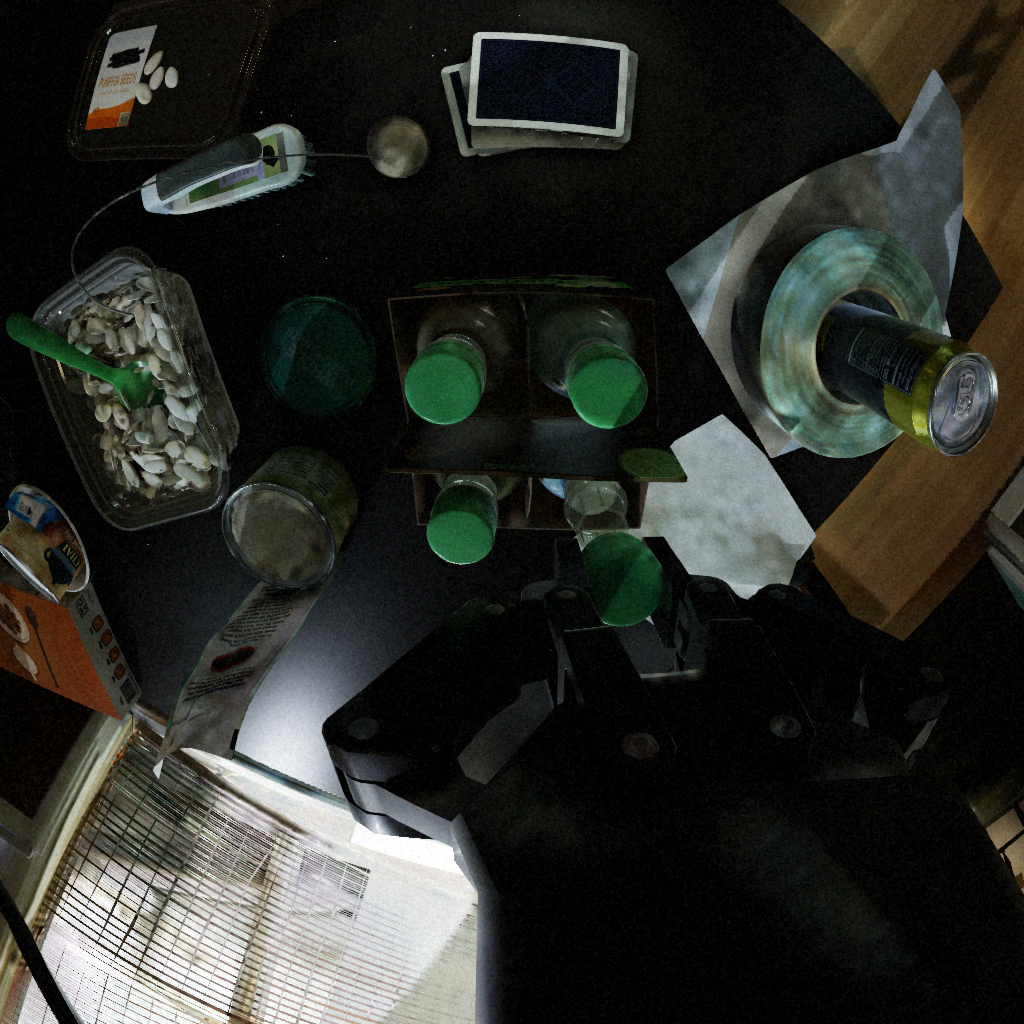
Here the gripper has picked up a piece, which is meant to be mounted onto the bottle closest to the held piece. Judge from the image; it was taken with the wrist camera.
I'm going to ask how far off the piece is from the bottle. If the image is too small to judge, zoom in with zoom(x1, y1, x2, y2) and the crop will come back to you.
zoom(540, 460, 710, 630)
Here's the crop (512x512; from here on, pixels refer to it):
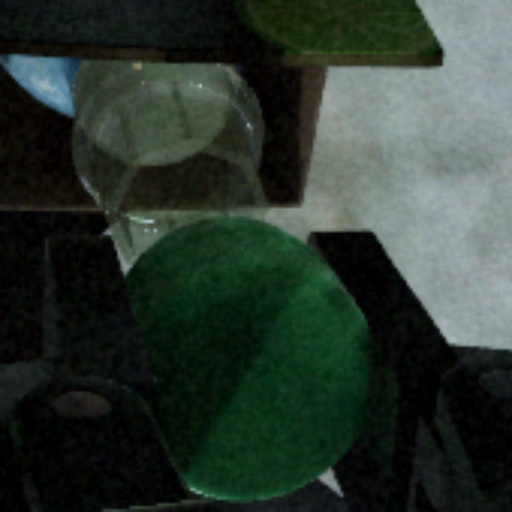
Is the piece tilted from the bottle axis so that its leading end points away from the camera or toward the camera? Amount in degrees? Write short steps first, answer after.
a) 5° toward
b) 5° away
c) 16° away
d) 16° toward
Leading end at [222, 327]
10 mm back along its center line: [240, 359]
If it were straight, that would be at [237, 385]
The difference has a component of 21.3 px toward the camera
At about 7.48 px/mm, that's 21.3 / 7.48 = 2.8 mm
Its rear end leans asin(2.8 / 10) = 16° that way, so its leading end points away from the camera
=> c
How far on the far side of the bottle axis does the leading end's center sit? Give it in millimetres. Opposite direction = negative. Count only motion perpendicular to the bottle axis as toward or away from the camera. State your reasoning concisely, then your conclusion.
Leading end at [222, 327], bottle at [187, 211]
Gap along the axis ≈ 26.8 mm
Pushed straight on, it lands at [188, 197]
Its miss has a component of 13.1 px toward the camera
Scale that way ≈ 6.81 px/mm
Offset = 13.1 / 6.81 = 1.9 mm
=> -1.9
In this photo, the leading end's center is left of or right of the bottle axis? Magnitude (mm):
0.6 mm right
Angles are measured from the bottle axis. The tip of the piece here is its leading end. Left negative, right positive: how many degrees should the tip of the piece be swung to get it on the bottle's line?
6°
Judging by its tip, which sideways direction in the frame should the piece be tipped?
Right
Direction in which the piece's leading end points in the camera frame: [0.00, -0.22, 0.98]
